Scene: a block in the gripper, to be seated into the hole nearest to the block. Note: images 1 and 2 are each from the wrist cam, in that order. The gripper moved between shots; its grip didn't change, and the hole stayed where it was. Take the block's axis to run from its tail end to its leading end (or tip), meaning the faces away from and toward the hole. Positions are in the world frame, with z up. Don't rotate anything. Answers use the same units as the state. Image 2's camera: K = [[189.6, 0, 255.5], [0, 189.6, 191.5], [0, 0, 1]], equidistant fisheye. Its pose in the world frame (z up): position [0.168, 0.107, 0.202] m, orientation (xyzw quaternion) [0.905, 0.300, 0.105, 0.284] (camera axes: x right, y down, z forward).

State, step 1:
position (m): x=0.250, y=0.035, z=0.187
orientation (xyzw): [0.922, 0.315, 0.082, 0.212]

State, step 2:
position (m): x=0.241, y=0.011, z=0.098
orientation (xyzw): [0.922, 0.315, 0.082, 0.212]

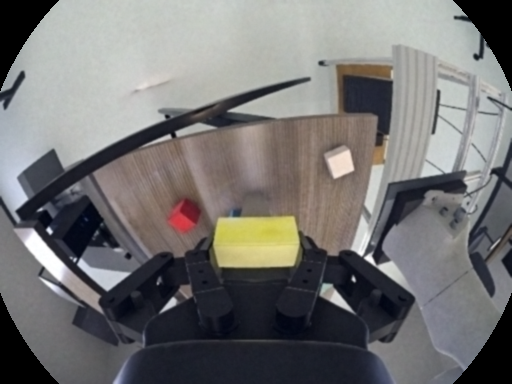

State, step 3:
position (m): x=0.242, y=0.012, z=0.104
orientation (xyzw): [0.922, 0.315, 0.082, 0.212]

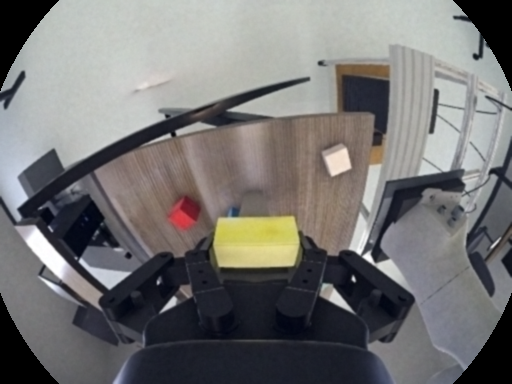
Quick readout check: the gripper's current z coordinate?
0.104 m
